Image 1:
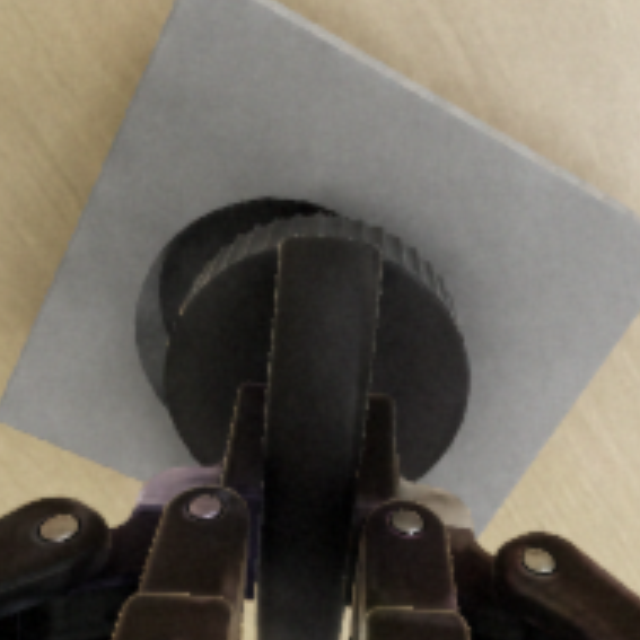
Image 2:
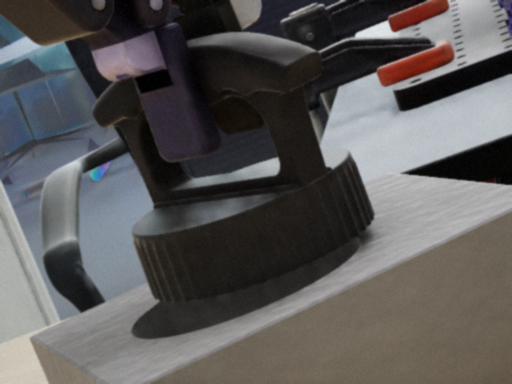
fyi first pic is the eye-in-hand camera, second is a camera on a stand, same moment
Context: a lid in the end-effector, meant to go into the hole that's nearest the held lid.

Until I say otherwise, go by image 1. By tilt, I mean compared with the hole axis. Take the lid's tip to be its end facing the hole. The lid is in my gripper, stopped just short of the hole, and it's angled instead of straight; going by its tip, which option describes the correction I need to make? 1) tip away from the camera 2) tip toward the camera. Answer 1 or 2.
1

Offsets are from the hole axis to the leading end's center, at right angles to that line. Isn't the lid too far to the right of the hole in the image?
Yes

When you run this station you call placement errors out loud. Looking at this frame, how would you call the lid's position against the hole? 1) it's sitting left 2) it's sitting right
2
